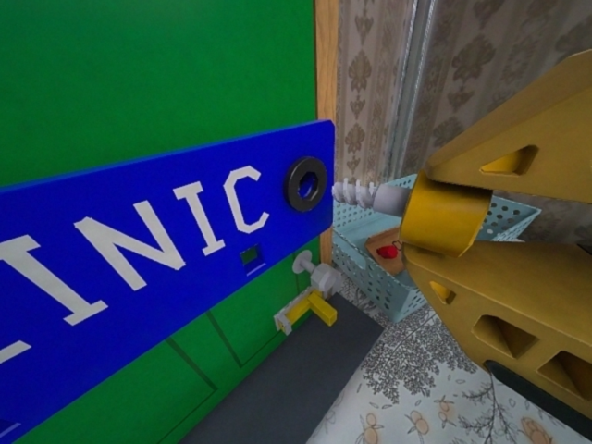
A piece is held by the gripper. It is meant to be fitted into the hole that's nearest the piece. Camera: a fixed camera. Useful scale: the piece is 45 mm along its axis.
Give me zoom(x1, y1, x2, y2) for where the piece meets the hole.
zoom(260, 80, 440, 260)
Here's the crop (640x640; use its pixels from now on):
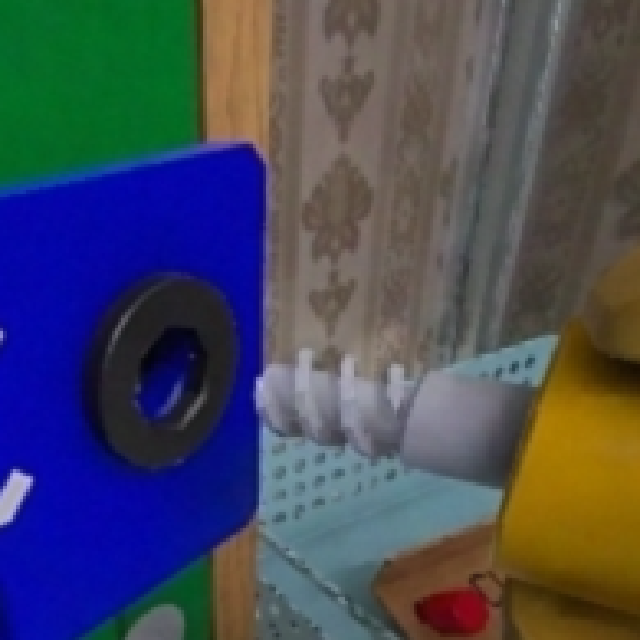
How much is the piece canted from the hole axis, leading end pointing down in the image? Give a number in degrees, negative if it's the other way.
5
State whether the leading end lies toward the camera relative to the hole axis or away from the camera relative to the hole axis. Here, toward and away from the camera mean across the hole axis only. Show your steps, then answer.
Leading end at [266, 387], hole at [176, 378]
Gap along the axis ≈ 9.3 mm
Pushed straight in, it lands at [208, 369]
Its miss has a component of 28.3 px away from the camera
Scale that way ≈ 5.17 px/mm
Offset = 28.3 / 5.17 = 5.5 mm
=> away
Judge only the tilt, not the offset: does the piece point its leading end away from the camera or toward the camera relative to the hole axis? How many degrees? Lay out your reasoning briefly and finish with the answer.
If it were straight, the piece would be seen about 56° from end-on
It's seen about 66° from end-on
Its back end leans 66 - 56 = 10° away from the camera, so its leading end points toward the camera
=> toward, 10°
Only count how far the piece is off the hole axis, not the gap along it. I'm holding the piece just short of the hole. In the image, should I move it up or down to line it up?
down
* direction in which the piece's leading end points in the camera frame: [-0.80, -0.28, 0.53]
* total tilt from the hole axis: 12°
